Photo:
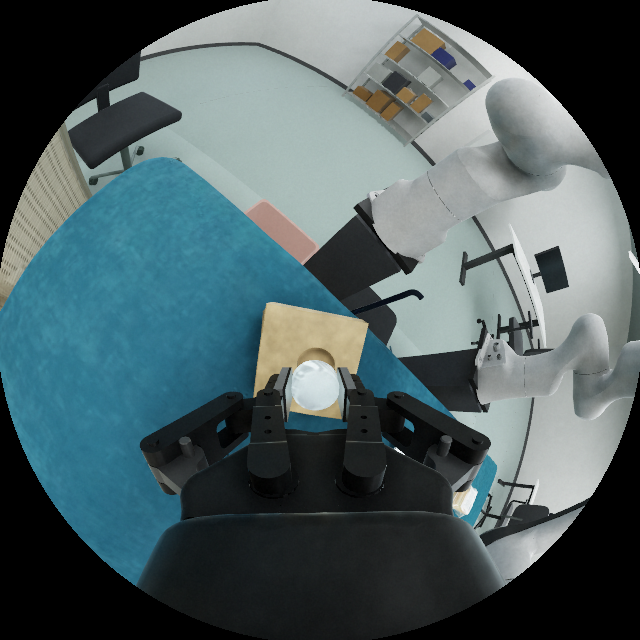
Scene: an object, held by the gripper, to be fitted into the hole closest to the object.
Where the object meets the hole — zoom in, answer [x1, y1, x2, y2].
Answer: [260, 300, 370, 410]
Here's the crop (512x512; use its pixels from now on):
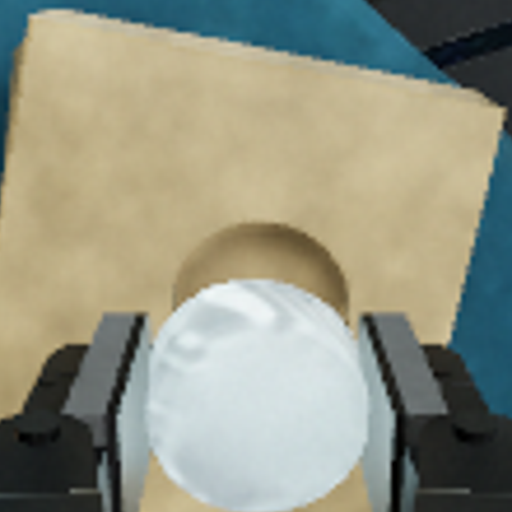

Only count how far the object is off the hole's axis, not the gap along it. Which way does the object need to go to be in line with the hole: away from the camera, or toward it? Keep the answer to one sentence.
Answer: It needs to go away from the camera.

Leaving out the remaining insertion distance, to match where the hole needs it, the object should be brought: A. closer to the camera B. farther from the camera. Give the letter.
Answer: B

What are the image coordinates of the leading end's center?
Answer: [255, 376]

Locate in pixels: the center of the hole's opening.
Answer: [260, 306]

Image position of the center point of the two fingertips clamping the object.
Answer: [254, 390]

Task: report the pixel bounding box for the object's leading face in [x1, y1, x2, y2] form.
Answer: [149, 277, 361, 468]

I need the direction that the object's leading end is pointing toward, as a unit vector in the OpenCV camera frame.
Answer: [-0.02, -0.14, 0.99]

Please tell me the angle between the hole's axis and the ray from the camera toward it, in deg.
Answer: 20°

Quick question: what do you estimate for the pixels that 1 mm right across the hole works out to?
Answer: 4.7

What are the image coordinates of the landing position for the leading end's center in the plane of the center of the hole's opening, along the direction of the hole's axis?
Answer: [255, 259]
